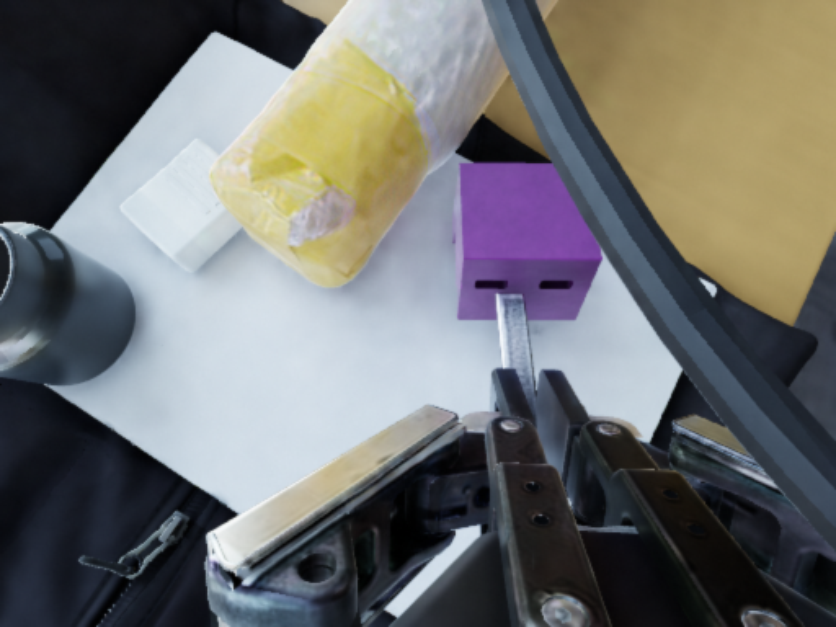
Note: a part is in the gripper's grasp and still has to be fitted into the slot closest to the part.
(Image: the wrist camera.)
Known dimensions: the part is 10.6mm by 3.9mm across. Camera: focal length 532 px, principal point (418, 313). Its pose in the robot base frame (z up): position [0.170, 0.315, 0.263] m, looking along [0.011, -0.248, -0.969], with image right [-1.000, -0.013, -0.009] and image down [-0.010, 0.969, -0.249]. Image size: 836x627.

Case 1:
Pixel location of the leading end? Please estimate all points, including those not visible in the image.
(509, 295)

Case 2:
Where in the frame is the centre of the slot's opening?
(491, 284)

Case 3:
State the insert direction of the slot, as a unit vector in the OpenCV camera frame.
[0.01, -0.84, 0.55]

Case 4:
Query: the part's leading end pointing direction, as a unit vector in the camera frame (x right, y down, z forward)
[0.01, -0.82, 0.57]

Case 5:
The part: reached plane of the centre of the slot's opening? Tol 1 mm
no

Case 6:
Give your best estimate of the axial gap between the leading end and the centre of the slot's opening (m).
0.003 m

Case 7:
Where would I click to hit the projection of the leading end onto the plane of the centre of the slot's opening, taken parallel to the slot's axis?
(508, 288)

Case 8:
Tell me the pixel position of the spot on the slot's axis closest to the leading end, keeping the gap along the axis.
(491, 290)

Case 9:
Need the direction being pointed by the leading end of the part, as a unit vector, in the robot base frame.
[0.00, -0.94, -0.35]

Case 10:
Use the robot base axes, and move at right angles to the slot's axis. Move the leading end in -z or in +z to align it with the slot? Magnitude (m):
+z, 0.002 m

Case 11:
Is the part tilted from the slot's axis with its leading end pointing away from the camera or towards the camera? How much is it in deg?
away, 1.4 degrees

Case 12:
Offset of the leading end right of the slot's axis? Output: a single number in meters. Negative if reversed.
+0.006

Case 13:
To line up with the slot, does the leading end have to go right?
no

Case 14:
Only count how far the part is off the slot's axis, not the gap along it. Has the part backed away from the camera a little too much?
Yes

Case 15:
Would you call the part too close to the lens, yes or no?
No
